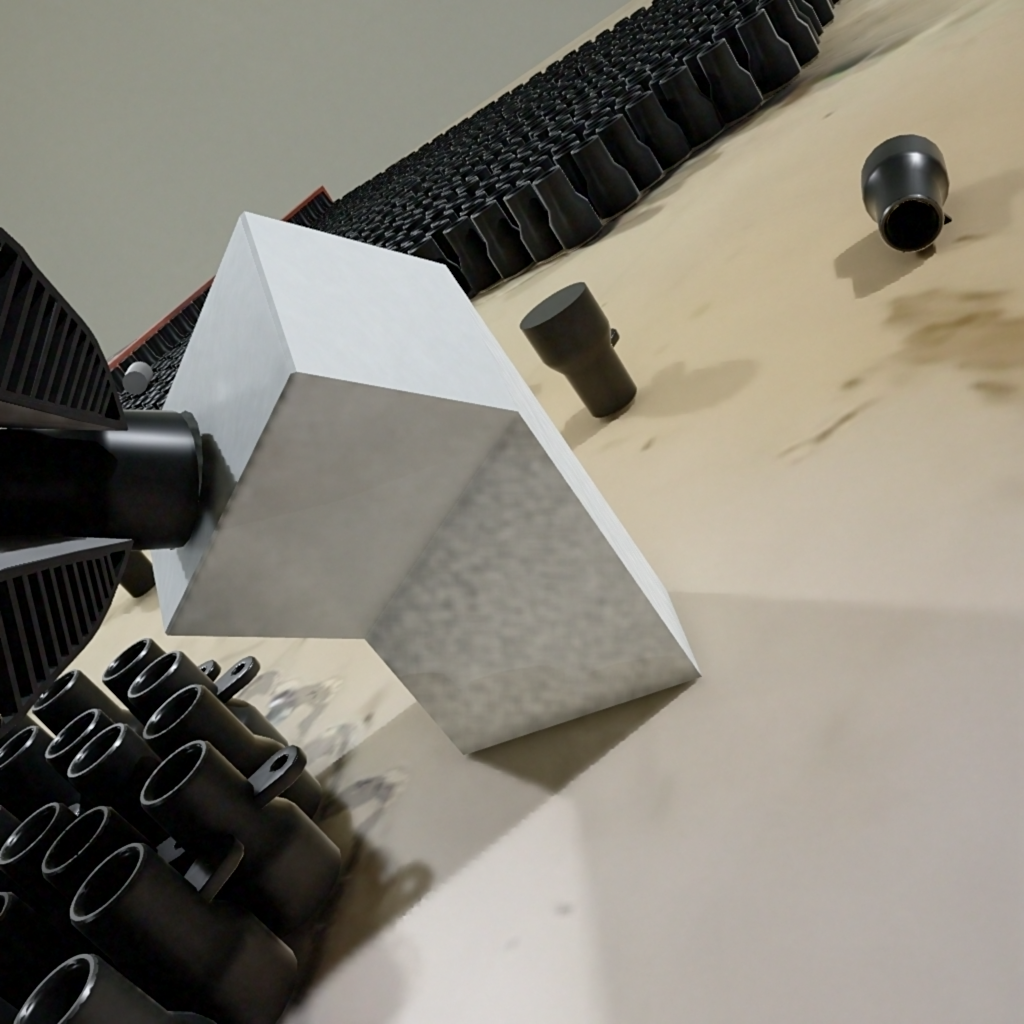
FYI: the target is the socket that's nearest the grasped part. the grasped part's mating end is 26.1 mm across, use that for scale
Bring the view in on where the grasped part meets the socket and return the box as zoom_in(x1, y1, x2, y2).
zoom_in(0, 320, 320, 640)
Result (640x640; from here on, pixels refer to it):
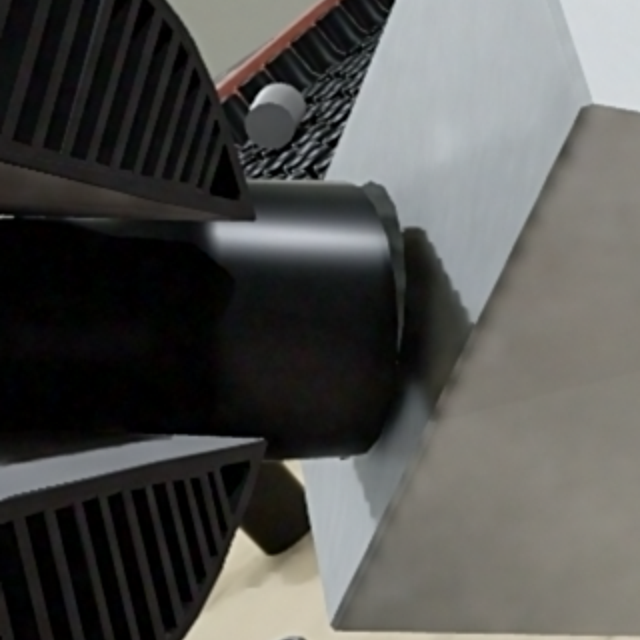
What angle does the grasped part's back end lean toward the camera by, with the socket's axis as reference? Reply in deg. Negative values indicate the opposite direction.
1
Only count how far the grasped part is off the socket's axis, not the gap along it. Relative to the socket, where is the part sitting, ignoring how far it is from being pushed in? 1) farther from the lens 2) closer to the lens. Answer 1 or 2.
2
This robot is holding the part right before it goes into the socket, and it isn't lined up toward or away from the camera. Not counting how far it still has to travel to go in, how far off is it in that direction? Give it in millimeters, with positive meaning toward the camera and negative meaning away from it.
+5.6 mm
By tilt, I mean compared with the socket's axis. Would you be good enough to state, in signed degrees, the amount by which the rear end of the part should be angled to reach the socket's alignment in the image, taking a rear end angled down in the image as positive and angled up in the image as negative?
-7°
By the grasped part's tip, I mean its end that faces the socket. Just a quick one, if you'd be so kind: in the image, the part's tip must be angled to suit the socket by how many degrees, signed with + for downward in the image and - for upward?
+7°
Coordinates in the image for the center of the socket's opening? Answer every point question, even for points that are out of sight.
(356, 320)
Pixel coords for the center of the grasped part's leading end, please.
(349, 319)
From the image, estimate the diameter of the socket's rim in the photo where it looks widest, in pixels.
278 px
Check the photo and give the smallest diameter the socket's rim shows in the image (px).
88 px
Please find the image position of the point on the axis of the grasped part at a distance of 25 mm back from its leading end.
(67, 325)
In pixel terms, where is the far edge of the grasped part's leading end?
(304, 315)
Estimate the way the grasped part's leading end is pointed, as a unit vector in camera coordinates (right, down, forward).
[0.80, -0.04, 0.60]
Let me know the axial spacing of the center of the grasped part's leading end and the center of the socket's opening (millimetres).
2.5 mm
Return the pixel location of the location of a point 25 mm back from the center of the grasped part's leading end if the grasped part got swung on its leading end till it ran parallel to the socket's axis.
(67, 289)
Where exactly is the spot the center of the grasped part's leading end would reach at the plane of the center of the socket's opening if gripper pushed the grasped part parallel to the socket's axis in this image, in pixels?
(374, 322)
